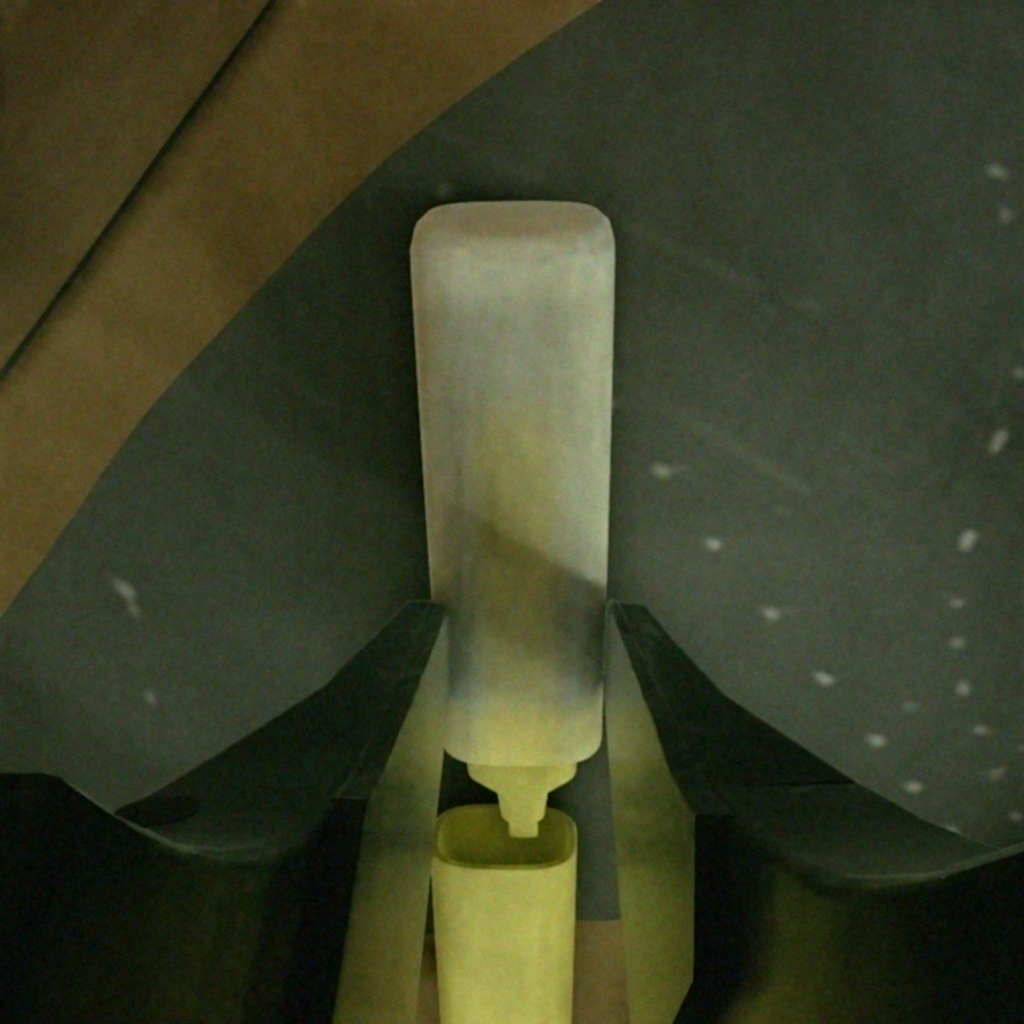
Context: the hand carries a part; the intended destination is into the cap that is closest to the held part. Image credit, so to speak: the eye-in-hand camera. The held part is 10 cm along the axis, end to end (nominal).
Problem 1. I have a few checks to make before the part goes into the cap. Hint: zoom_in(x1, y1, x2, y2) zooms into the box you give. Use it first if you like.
zoom_in(300, 640, 640, 980)
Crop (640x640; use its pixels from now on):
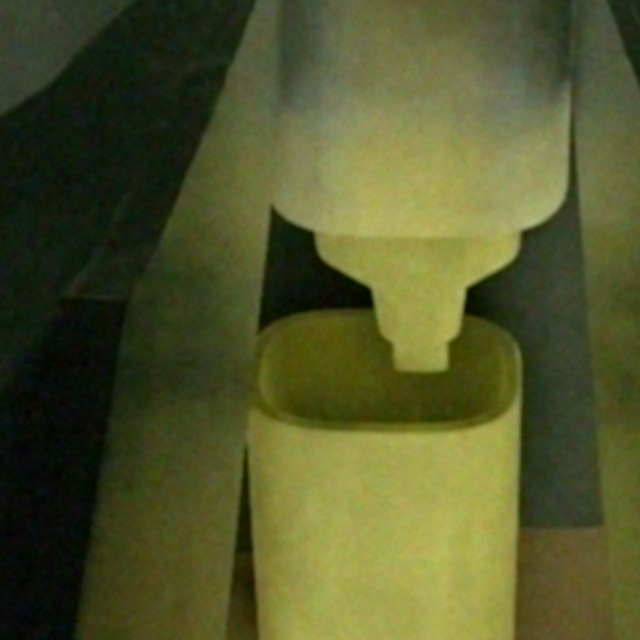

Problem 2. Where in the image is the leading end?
[420, 365]

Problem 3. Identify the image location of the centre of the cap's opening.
[383, 368]

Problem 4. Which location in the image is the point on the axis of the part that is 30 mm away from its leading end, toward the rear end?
[415, 98]

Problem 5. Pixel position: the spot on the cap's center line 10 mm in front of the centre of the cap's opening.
[381, 274]

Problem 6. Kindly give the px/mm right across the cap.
11.6

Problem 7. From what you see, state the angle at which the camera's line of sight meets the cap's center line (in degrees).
49°

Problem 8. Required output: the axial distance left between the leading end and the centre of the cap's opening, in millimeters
2.3 mm

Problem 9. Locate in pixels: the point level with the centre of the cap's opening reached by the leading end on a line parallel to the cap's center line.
[420, 387]

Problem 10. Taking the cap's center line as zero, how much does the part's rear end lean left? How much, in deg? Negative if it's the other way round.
1

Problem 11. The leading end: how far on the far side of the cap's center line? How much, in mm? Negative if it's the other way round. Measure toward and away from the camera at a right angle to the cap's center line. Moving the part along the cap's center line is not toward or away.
-2.4

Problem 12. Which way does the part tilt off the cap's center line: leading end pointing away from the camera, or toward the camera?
away
